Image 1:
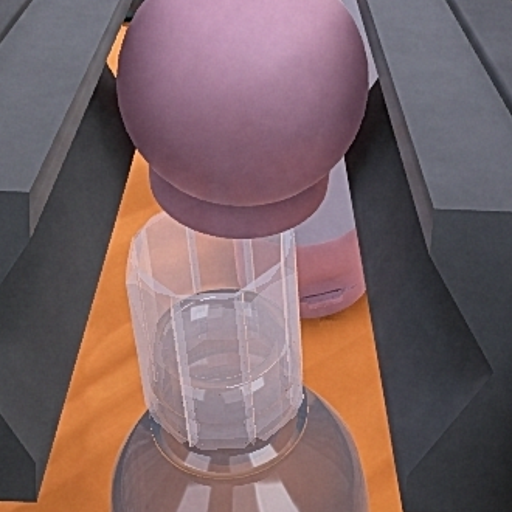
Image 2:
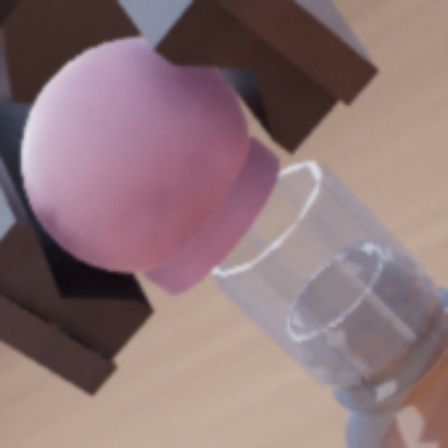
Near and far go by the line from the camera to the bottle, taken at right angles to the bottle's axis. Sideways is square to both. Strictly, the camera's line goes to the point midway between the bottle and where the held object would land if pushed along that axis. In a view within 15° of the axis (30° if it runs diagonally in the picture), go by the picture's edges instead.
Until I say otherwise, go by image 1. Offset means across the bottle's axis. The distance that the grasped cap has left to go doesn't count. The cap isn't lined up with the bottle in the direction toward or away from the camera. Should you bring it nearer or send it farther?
Nearer
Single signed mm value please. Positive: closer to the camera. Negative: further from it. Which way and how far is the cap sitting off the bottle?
-5
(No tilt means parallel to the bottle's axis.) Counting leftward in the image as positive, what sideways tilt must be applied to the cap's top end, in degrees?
6°
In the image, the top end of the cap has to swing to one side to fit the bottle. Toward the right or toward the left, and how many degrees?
Toward the left, 6°
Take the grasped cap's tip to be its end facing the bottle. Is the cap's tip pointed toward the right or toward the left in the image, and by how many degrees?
Toward the left, 6°
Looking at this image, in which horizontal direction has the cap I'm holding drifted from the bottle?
To the right.
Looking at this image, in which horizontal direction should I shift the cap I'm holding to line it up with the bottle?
To the left.
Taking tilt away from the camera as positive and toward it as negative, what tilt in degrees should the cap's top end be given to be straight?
+5°
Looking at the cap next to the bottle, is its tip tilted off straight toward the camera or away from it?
Its tip is tilted off away from the camera.
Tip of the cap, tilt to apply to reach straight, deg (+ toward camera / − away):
5°
